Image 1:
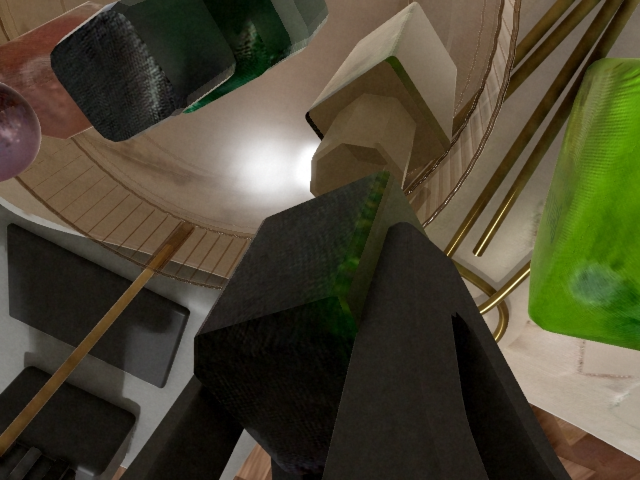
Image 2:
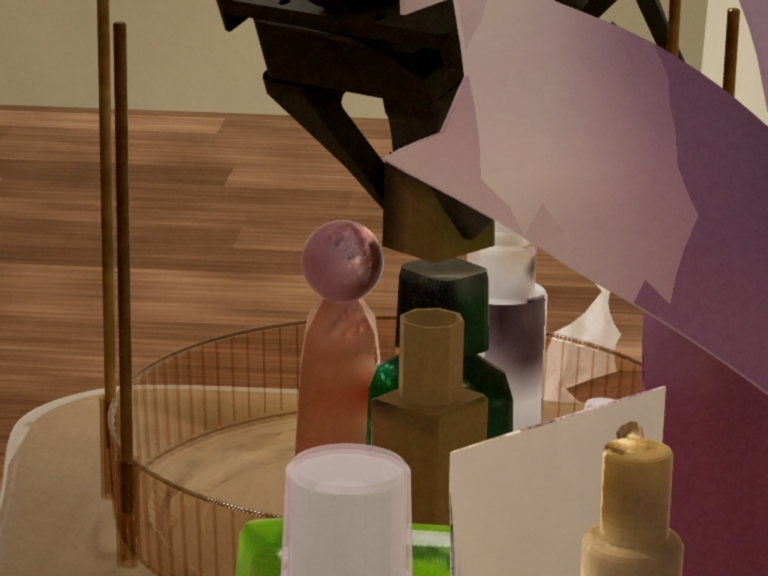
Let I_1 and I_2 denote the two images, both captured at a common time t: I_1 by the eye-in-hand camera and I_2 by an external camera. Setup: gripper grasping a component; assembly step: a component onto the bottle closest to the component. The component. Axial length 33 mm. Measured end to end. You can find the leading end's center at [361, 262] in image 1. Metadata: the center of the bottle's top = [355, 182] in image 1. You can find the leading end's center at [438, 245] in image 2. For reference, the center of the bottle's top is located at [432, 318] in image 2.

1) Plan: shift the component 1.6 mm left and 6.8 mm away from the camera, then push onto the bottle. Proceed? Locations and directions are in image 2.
Yes. It's already straight, so go ahead.
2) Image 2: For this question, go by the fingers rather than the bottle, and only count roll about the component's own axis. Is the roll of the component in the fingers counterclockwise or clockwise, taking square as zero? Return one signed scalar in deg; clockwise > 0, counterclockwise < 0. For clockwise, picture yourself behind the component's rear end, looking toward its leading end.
8
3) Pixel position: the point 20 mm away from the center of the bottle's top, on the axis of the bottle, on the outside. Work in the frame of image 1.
[336, 228]
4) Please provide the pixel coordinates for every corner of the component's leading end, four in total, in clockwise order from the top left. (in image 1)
[258, 220], [389, 166], [464, 303], [339, 334]
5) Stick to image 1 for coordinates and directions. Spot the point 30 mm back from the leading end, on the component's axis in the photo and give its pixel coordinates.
[322, 393]
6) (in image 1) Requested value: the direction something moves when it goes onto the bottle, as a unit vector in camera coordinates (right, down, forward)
[0.25, -0.56, 0.79]
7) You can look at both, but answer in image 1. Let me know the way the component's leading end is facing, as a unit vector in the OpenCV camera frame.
[0.24, -0.58, 0.78]
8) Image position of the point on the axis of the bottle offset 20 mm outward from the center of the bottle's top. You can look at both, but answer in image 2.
[433, 265]
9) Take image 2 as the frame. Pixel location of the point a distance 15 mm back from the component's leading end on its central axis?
[439, 204]
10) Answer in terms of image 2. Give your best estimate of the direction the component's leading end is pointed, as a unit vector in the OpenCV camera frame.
[-0.01, 0.95, 0.32]
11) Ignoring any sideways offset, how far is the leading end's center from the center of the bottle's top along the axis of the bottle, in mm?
29.4 mm
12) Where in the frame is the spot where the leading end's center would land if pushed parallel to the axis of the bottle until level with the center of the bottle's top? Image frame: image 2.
[436, 324]
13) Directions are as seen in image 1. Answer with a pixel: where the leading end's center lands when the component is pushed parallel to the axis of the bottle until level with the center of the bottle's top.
[384, 186]
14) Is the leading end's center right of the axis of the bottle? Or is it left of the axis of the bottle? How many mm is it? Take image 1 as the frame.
right, 6.8 mm
